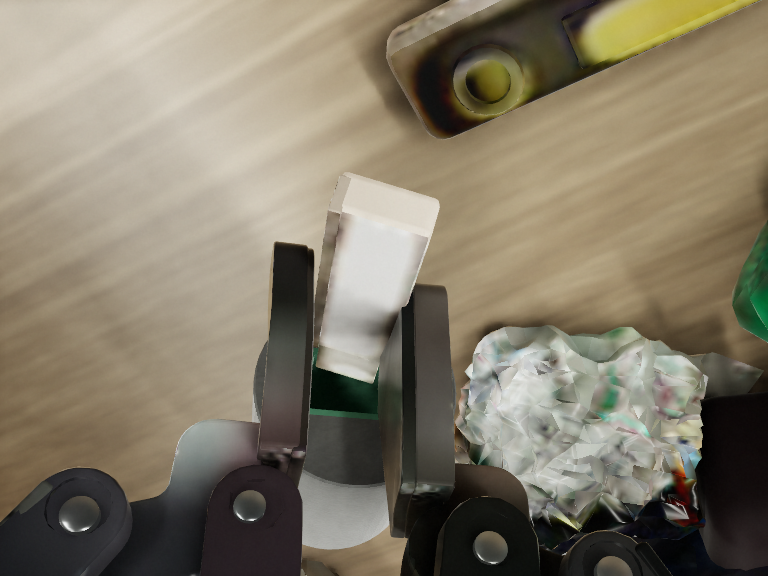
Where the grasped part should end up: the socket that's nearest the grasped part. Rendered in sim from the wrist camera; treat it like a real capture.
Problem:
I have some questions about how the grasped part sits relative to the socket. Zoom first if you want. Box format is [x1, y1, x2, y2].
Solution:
[260, 250, 480, 470]
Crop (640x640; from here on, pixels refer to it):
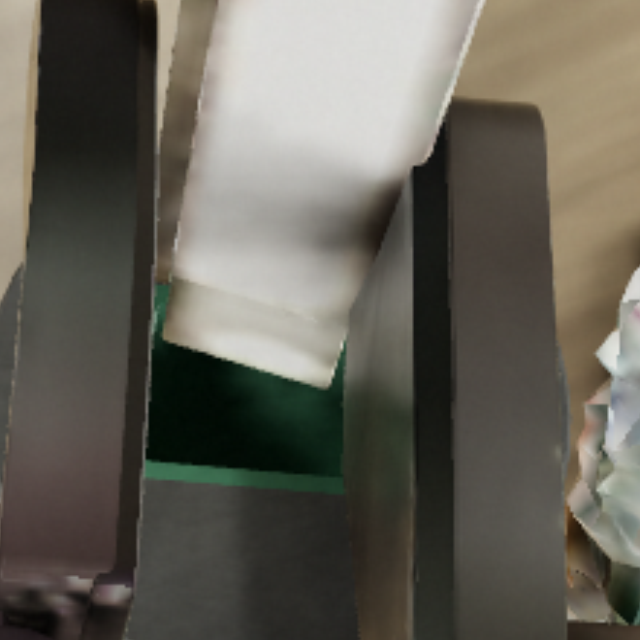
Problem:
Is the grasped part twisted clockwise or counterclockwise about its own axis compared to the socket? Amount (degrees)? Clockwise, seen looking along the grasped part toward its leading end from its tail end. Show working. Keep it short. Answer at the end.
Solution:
Across its leading end, its midline runs from (170, 310) to (336, 361)
Matched to the socket, that would run from (166, 325) to (339, 346)
So it's rolled about 11° clockwise
Answer: 11° clockwise
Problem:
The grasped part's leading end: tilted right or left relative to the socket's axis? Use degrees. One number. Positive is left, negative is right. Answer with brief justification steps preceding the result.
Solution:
Leading end at (253, 336)
30 mm back along its center line: (304, 133)
If it were straight, that would be at (309, 130)
The difference has a component of 4.2 px left
At about 18.0 px/mm, that's 4.2 / 18.0 = 0.2 mm
Its tail end leans asin(0.2 / 30) = 0° that way
Answer: 0
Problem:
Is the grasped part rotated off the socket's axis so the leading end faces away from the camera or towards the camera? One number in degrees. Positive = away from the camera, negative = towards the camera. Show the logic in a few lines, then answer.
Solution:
If it were straight, the grasped part would be seen about 23° from end-on
It's seen about 23° from end-on
Its tail end leans 23 - 23 = 0°
Answer: 0
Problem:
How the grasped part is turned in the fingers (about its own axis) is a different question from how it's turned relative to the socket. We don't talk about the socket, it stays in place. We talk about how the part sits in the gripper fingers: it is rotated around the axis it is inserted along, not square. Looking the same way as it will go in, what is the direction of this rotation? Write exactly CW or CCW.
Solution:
CW
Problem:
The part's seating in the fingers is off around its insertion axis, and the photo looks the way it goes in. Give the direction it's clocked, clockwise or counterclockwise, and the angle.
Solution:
clockwise, 13°
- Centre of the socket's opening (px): (281, 395)
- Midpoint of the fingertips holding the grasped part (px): (283, 100)
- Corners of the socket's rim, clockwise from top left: (153, 300), (423, 335), (411, 493), (133, 459)
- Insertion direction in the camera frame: [-0.14, 0.46, 0.88]
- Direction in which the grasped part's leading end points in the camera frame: [-0.13, 0.45, 0.88]
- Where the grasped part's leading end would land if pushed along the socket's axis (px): (241, 378)
